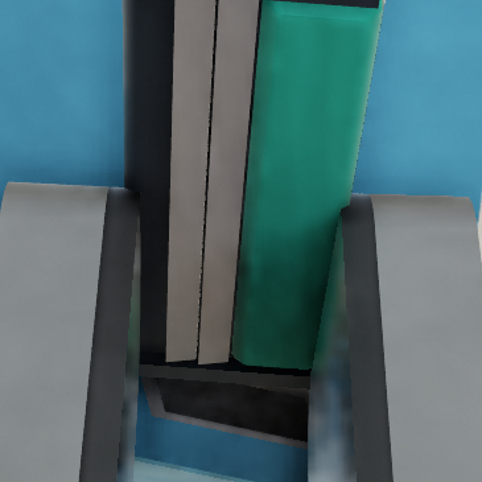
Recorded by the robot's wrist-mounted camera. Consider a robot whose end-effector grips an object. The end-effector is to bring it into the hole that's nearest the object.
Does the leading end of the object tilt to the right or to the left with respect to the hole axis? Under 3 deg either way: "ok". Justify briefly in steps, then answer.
Leading end at (224, 348)
30 mm back along its center line: (248, 49)
If it were straight, that would be at (338, 185)
The difference has a component of 84.9 px to the left
At about 22.05 px/mm, that's 84.9 / 22.05 = 3.9 mm
Its rear end leans asin(3.9 / 30) = 7° that way, so its leading end points to the right
So: Right
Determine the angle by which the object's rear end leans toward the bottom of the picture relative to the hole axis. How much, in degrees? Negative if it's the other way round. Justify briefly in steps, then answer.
Leading end at (224, 348)
30 mm back along its center line: (248, 49)
If it were straight, that would be at (338, 185)
The difference has a component of 138.1 px toward the top of the picture
At about 21.0 px/mm, that's 138.1 / 21.0 = 6.6 mm
Its rear end leans asin(6.6 / 30) = 13° that way, so its leading end points toward the bottom of the picture
So: -13
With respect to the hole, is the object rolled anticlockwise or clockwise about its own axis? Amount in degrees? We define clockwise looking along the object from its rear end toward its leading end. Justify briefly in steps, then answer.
Across its leading end, its midline runs from (128, 340) to (321, 355)
Matched to the hole, that would run from (129, 333) to (320, 363)
So it's rolled about 5° anticlockwise
So: Anticlockwise, 5 deg
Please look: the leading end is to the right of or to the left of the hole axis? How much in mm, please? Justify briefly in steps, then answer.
Leading end at (224, 348), hole at (264, 379)
Gap along the axis ≈ 5.0 mm
Pushed straight in, it lands at (210, 367)
Its miss has a component of 53.8 px to the left
Scale that way ≈ 16.32 px/mm
Offset = 53.8 / 16.32 = 3.3 mm
So: Left, 3.3 mm
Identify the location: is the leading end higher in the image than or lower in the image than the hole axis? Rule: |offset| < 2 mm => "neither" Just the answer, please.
neither
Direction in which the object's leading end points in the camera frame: [-0.05, 0.55, 0.83]
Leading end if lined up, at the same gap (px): (280, 359)
